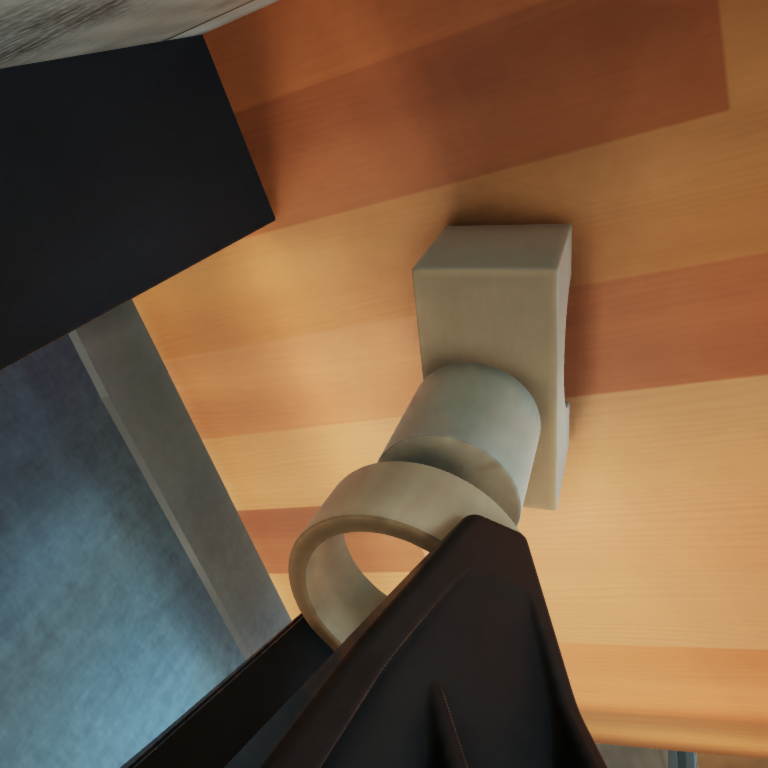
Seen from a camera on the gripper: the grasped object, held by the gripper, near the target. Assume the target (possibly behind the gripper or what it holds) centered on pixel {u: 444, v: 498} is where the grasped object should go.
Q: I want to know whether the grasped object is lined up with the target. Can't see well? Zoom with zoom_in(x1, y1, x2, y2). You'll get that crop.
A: zoom_in(290, 340, 580, 630)
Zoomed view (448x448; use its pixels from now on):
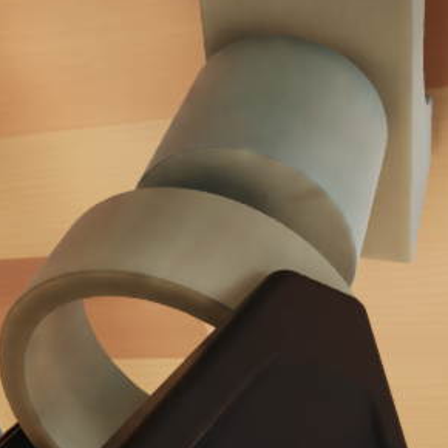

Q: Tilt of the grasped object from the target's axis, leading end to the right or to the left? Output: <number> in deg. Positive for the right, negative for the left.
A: 4.6

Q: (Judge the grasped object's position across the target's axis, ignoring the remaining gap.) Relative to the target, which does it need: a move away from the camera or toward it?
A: toward
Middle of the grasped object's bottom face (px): (207, 326)
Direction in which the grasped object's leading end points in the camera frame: [0.39, -0.48, 0.79]
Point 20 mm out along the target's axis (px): (192, 362)
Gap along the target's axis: 0.009 m
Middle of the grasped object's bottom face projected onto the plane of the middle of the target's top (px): (226, 277)
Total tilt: 4.6°
